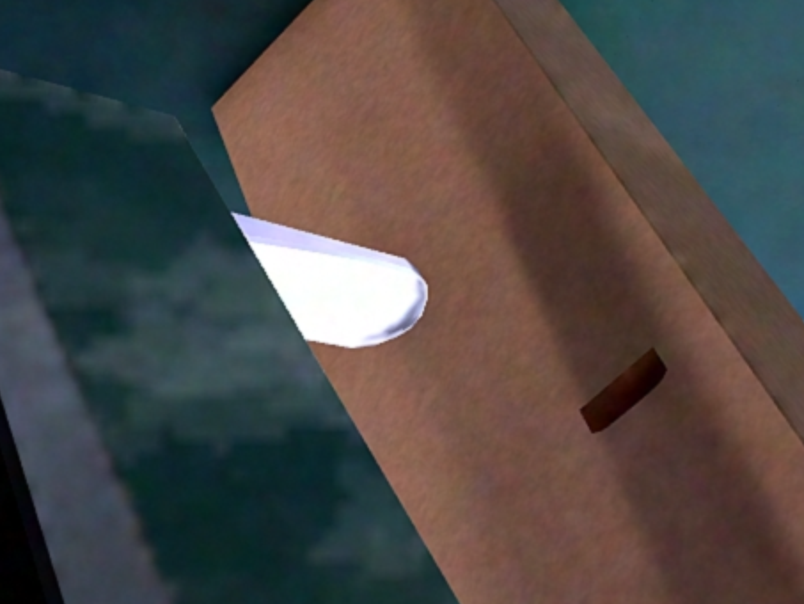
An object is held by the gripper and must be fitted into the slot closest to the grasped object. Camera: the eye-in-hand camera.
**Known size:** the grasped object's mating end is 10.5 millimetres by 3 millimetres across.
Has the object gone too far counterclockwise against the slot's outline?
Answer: Yes
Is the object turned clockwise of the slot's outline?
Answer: No.
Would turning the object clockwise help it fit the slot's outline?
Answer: Yes.
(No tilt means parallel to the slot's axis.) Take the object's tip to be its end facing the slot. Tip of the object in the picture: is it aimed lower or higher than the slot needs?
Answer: higher
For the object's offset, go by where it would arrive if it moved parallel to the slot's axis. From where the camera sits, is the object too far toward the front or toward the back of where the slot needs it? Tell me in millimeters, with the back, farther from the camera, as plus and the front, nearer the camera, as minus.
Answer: +5.8 mm
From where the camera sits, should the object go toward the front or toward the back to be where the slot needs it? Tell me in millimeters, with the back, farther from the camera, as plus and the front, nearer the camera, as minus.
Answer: -5.8 mm
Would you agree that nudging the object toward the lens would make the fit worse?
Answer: No
